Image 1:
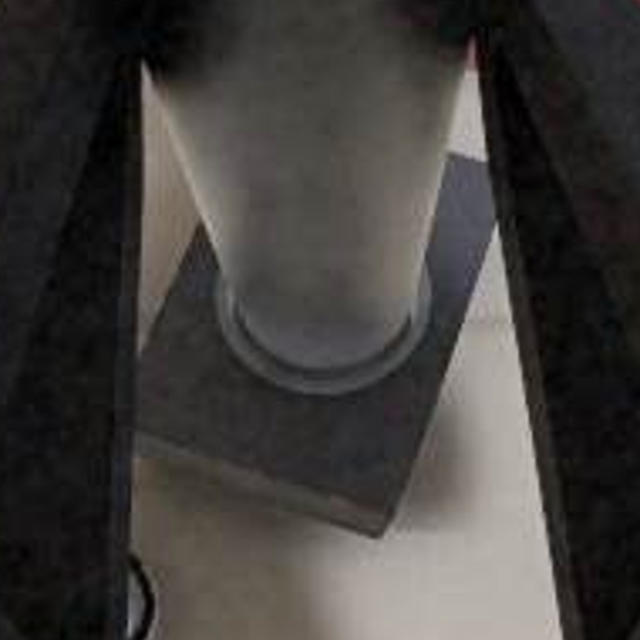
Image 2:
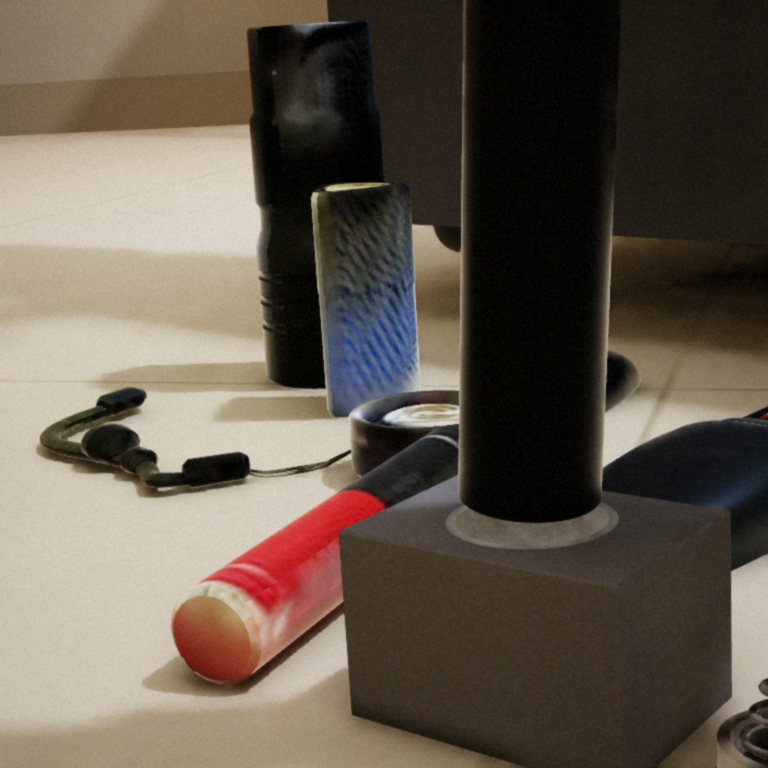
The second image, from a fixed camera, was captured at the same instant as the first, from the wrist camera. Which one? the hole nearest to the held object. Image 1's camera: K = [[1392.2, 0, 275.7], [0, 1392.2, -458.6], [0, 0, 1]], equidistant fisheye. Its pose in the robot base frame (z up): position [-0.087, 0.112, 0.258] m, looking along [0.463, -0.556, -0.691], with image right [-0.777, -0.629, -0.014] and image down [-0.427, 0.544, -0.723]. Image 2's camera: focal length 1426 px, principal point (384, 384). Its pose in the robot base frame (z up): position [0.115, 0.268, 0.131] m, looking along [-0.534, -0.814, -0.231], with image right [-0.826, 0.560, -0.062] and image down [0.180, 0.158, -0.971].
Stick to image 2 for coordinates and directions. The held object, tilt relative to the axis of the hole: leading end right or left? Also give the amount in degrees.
Left, 4°
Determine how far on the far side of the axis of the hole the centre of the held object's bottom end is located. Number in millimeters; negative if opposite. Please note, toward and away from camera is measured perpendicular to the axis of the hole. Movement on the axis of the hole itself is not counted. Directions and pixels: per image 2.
0
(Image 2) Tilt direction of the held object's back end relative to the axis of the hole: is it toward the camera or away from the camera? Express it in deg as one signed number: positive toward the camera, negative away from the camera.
3
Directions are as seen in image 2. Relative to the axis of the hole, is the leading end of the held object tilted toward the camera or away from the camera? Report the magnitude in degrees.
Away, 3°
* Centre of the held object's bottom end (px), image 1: (325, 283)
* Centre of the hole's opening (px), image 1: (323, 292)
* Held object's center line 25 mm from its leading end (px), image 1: (322, 247)
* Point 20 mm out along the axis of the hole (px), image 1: (325, 257)
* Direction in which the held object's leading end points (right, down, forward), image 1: [0.05, 0.67, 0.74]
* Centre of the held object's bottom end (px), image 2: (529, 497)
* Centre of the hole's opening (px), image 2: (531, 519)
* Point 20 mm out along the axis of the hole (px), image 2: (527, 419)
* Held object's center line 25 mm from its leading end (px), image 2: (532, 373)
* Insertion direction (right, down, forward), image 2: [0.06, 0.97, 0.23]
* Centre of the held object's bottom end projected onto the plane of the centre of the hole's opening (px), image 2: (530, 518)
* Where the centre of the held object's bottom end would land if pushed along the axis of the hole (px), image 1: (324, 290)
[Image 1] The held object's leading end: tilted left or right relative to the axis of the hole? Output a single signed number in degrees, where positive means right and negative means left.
2
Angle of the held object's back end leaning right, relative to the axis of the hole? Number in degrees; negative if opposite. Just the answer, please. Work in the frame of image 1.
-2
